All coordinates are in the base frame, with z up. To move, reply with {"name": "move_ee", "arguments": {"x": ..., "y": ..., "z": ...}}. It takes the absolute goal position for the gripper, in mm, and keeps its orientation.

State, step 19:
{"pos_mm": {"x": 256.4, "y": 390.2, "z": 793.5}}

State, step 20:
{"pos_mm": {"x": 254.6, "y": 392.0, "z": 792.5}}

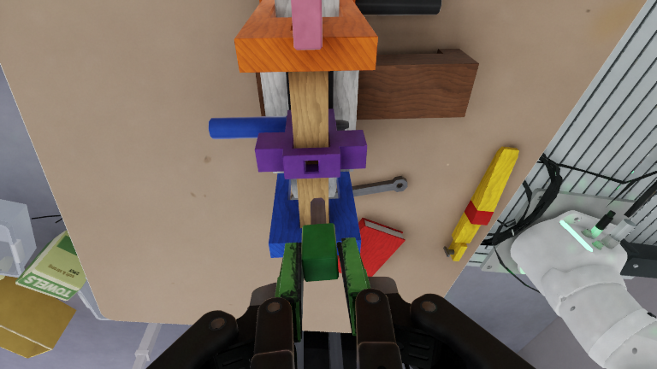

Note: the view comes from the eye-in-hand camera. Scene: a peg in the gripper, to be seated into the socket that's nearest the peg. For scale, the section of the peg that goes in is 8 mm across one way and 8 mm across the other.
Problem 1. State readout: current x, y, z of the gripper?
{"x": 254.6, "y": 392.0, "z": 792.5}

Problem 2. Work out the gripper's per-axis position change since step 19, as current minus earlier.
{"x": -1.8, "y": 1.8, "z": -1.0}
